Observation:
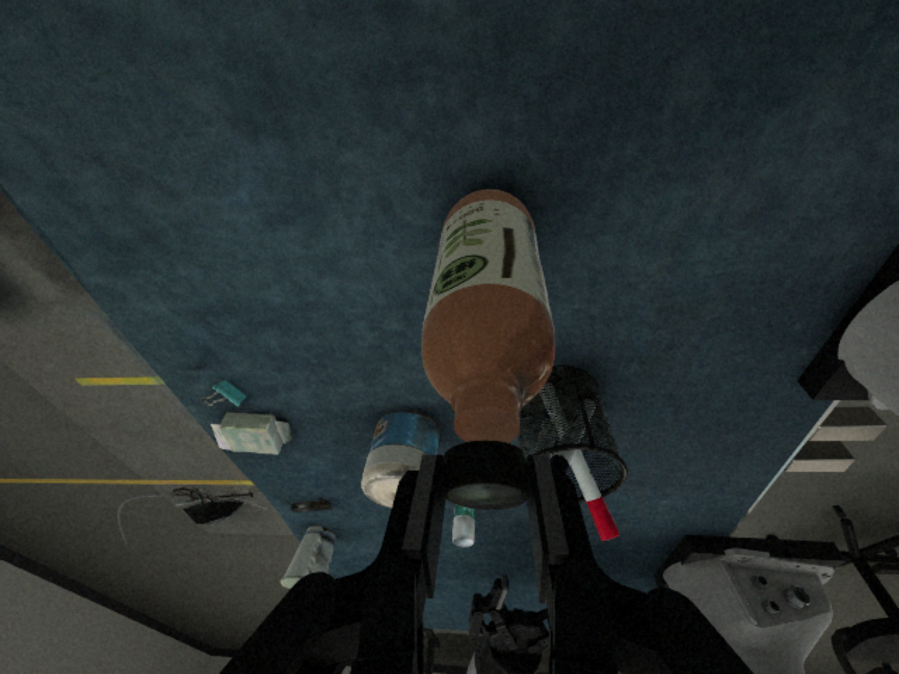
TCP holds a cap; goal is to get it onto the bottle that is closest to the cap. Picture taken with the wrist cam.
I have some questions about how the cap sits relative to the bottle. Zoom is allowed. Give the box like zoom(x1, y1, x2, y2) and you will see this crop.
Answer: zoom(390, 370, 560, 540)
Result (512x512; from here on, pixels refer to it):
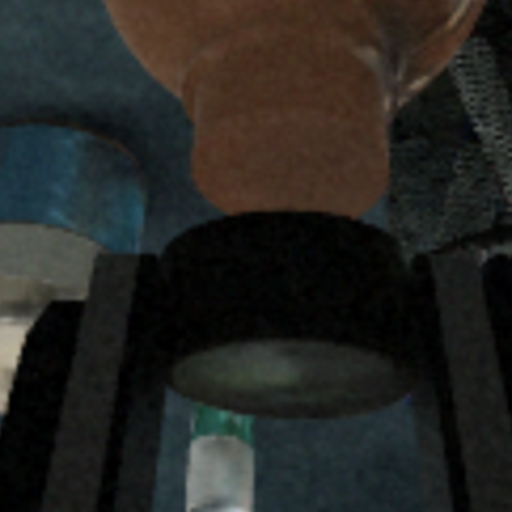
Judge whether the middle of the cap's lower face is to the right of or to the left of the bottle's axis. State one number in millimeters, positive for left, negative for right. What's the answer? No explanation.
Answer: 1
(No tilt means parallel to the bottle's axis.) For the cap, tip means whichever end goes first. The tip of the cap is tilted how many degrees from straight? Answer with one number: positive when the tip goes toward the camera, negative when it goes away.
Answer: +9°
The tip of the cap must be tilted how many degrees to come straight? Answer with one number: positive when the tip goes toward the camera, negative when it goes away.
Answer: -9°
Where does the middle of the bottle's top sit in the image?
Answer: (290, 173)
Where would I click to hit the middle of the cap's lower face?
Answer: (285, 259)
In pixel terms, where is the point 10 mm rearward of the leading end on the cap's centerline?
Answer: (284, 343)
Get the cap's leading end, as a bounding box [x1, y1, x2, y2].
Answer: [160, 202, 411, 309]
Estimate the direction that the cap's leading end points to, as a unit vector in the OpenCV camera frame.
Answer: [0.08, -0.75, 0.66]
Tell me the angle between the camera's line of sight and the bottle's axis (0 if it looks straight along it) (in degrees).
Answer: 53°
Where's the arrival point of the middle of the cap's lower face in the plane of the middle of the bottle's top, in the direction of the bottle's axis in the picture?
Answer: (286, 160)
